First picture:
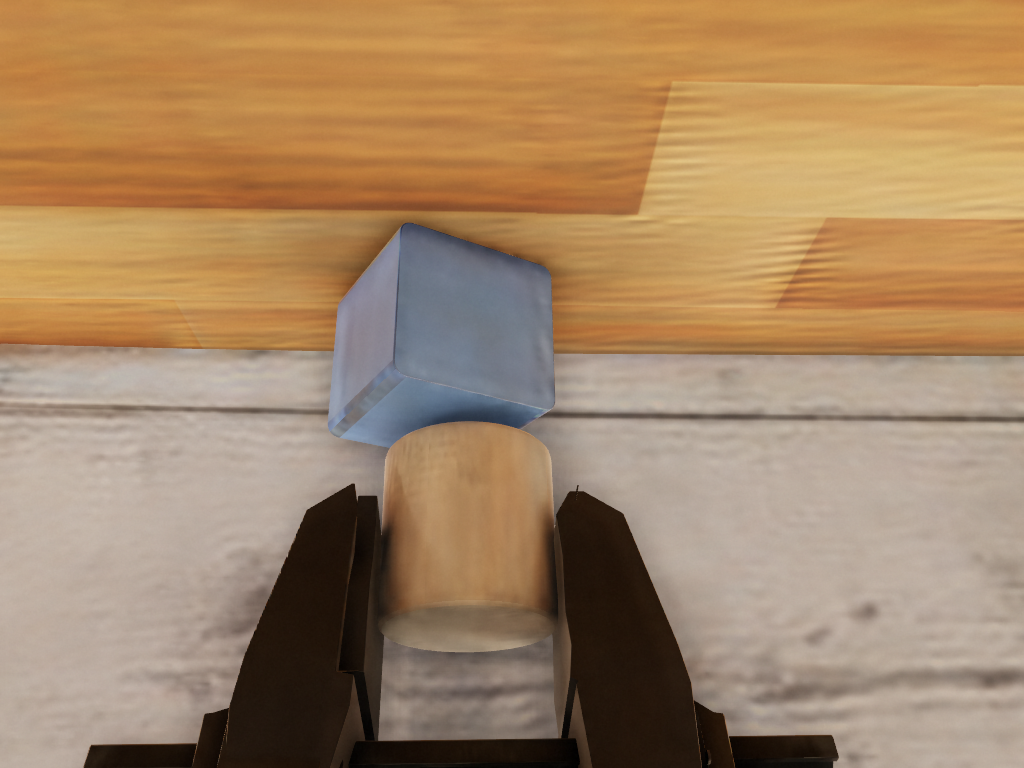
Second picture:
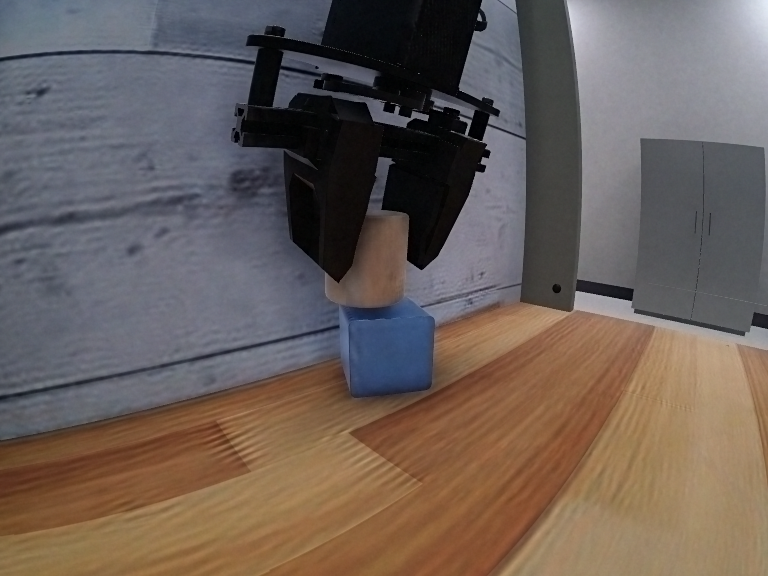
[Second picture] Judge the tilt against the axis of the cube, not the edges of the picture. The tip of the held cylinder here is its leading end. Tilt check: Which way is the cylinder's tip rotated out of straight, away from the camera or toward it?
The tip is rotated 4.1° away from the camera.
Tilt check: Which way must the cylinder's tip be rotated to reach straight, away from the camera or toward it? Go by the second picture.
The tip must be rotated 4.1° toward the camera.
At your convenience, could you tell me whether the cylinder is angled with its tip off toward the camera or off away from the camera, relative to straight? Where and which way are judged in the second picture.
Away
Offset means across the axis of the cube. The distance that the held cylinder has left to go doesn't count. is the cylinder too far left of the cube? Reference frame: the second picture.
yes
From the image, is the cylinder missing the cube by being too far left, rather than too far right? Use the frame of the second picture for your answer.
Yes
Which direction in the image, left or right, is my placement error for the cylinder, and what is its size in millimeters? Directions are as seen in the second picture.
Left, 6.8 mm
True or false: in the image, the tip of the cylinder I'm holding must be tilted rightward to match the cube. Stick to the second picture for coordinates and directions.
True
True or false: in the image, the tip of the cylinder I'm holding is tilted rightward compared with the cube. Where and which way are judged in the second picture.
False
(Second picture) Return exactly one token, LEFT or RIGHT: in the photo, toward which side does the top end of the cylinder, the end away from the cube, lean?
RIGHT
